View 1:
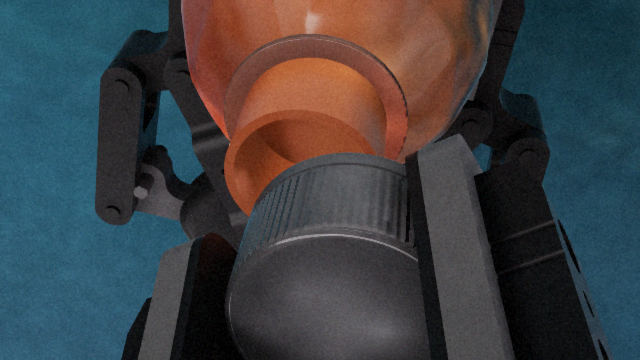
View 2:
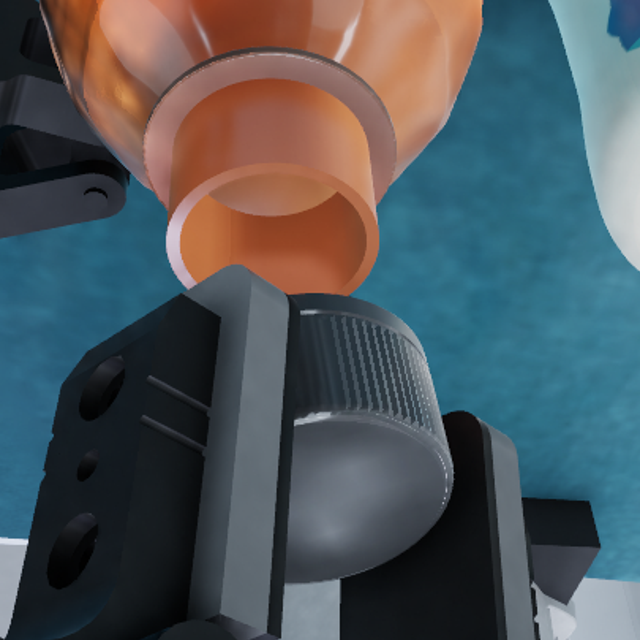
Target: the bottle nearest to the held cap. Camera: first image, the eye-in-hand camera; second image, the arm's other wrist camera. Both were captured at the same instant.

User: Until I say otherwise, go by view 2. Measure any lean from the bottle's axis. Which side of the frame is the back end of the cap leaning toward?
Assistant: Right
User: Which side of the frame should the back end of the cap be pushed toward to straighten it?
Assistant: Left
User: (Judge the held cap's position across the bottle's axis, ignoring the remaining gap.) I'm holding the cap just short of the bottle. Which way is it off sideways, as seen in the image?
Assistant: Right.
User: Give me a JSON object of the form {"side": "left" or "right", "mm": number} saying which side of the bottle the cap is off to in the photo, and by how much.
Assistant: {"side": "right", "mm": 2.3}
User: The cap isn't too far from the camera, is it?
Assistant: Yes, it is.
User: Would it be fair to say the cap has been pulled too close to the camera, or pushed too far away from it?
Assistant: pushed
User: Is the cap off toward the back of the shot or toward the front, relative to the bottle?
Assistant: Toward the back
